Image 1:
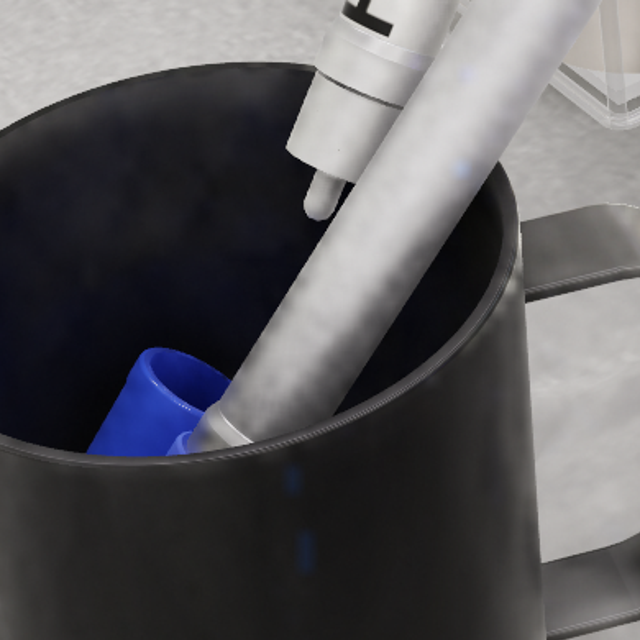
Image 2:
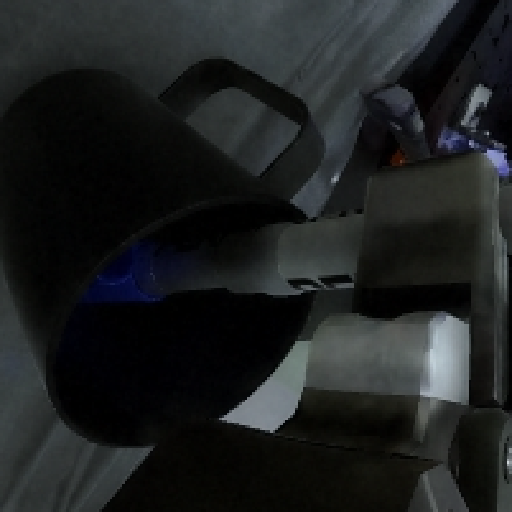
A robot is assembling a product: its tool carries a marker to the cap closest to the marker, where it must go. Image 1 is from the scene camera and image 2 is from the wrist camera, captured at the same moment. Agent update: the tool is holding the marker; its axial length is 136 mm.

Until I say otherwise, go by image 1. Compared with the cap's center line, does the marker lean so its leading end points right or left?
Right
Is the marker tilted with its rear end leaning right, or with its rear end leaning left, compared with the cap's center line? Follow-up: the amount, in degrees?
Left, 8.9 degrees
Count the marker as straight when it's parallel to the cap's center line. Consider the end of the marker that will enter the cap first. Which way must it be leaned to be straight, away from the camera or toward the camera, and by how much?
Away from the camera, 7.2°
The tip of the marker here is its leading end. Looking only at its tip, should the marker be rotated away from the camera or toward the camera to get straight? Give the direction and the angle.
Away from the camera, 7.2°
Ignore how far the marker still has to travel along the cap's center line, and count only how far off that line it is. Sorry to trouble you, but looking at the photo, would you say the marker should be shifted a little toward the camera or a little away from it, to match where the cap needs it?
away
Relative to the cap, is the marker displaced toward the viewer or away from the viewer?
Toward the viewer
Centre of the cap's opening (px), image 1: (198, 385)
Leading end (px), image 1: (313, 219)
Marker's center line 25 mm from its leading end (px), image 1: (386, 41)
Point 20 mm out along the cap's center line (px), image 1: (269, 267)
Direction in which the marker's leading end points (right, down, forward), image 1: [-0.37, 0.89, 0.28]
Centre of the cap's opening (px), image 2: (112, 251)
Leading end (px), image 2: (216, 265)
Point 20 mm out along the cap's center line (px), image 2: (163, 247)
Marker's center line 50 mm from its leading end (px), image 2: (405, 244)
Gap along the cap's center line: 31.5 mm
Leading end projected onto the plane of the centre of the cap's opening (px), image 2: (129, 269)
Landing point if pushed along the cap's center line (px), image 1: (197, 409)
